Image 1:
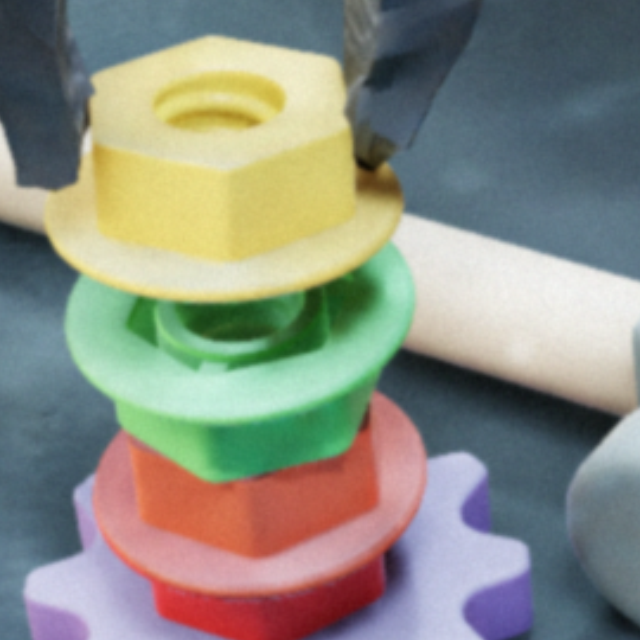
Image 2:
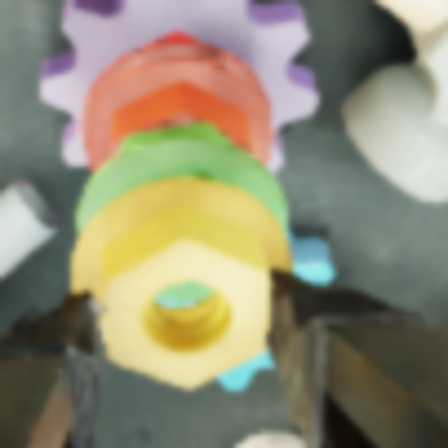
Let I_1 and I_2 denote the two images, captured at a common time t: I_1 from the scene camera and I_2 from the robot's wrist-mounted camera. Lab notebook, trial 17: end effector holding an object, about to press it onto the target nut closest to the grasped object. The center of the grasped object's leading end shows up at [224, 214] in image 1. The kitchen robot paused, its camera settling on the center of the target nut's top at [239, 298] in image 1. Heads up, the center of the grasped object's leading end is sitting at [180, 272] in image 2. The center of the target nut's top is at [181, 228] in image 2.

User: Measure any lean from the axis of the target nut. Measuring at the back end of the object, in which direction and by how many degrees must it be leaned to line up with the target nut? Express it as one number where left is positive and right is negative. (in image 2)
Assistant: +4°
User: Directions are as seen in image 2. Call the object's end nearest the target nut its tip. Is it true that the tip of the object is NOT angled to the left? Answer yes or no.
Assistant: no
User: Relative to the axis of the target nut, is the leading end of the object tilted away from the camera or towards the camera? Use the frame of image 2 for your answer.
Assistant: away
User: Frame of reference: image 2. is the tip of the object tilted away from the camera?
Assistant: yes
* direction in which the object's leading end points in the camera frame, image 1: [0.03, 0.86, 0.51]
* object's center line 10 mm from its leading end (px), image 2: [186, 308]
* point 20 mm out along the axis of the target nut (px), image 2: [184, 310]
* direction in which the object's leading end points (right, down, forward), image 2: [-0.01, -0.53, 0.85]
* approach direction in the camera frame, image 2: [0.05, -0.64, 0.76]
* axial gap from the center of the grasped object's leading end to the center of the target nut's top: 10.8 mm
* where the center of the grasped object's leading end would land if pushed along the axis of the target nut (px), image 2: [179, 230]
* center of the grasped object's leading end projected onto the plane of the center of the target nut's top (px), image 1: [235, 300]
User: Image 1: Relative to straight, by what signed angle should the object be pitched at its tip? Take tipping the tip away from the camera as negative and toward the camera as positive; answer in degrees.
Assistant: -8°
